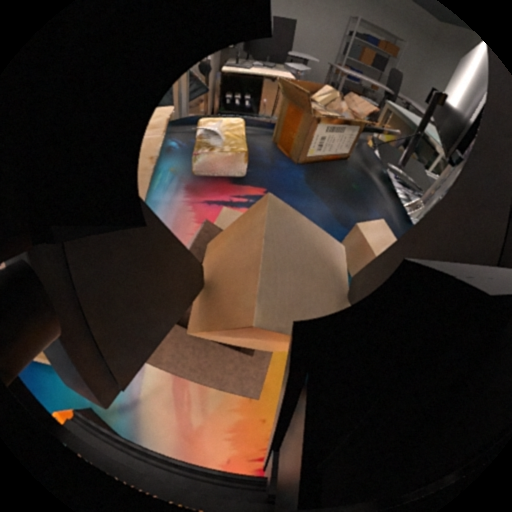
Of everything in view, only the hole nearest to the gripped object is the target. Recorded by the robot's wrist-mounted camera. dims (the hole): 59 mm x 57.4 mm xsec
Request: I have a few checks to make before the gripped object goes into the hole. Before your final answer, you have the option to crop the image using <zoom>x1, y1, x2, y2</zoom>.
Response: <zoom>110, 150, 360, 400</zoom>
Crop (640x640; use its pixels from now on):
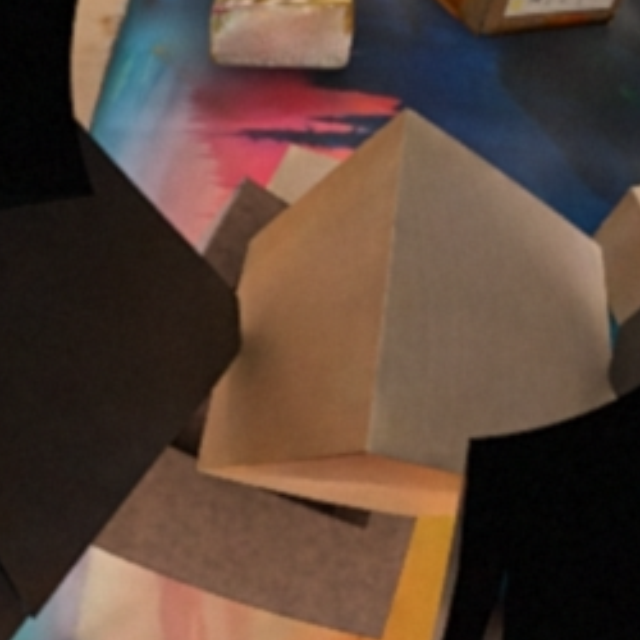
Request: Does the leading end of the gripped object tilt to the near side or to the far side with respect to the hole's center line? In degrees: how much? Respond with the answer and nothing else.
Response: 4° to the near side
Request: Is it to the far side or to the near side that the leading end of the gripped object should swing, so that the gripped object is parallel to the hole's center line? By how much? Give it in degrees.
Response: 4° to the far side
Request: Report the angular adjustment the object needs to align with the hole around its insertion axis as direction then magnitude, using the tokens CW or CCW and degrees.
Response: CW 10
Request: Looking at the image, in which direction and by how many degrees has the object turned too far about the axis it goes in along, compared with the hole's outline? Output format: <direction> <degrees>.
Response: counterclockwise 10
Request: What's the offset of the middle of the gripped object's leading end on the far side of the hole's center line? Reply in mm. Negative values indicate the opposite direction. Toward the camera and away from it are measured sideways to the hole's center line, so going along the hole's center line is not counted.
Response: 0.1
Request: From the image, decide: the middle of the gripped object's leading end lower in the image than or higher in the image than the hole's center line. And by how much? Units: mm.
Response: 0.2 mm lower
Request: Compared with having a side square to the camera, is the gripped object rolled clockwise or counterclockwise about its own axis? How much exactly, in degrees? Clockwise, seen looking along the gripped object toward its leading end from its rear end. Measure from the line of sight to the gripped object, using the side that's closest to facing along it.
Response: 32° clockwise
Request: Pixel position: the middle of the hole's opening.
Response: [307, 391]
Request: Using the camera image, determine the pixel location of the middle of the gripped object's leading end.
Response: [330, 384]
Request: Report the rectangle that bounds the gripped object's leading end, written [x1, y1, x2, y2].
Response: [195, 239, 427, 516]
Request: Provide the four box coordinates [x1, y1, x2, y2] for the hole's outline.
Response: [162, 248, 418, 530]
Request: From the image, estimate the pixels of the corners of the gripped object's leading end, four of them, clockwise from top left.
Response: [250, 239], [427, 320], [409, 516], [195, 470]
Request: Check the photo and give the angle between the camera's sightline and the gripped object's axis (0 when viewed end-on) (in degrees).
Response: 35
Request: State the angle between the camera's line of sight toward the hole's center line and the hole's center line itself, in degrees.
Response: 28
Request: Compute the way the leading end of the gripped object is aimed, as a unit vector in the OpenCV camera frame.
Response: [-0.60, 0.34, 0.72]
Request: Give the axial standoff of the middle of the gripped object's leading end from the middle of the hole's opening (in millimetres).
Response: 12.4
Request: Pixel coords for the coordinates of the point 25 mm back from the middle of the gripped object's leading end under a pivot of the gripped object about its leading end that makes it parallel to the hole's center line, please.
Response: [389, 365]
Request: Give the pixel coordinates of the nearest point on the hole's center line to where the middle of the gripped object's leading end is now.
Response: [330, 384]
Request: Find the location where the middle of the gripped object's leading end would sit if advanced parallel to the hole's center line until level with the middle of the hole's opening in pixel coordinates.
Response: [308, 392]
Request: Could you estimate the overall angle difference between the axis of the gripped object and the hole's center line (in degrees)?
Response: 4
